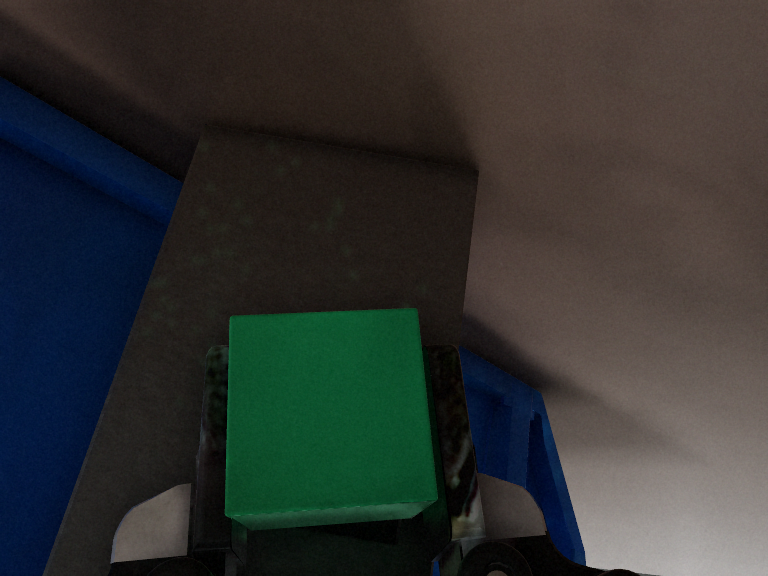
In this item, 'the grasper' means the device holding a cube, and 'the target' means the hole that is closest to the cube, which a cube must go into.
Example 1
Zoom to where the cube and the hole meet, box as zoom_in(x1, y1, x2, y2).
zoom_in(50, 166, 460, 576)
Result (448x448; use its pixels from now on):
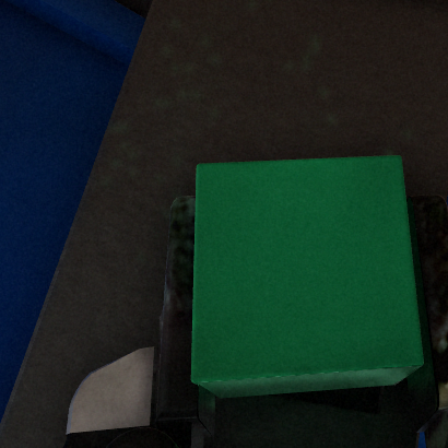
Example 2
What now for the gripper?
Roll the cube 13.6 degrees clockwise, as seen from its tail end. Then slide it straight in.
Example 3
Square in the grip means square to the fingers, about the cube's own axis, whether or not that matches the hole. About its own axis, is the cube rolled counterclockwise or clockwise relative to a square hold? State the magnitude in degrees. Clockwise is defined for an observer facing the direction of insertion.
counterclockwise, 1.4 degrees
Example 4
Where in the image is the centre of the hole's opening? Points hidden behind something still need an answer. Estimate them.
(303, 301)
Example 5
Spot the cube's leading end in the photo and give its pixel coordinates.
(305, 301)
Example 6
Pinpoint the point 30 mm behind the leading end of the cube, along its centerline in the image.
(304, 266)
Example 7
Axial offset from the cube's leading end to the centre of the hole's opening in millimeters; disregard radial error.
Unclear from nearly end-on: roughly 0 to 9 mm. A side view would help.
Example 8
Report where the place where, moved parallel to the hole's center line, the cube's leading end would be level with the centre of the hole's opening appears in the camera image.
(305, 302)
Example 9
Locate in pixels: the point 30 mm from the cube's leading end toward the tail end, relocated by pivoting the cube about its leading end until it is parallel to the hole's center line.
(301, 265)
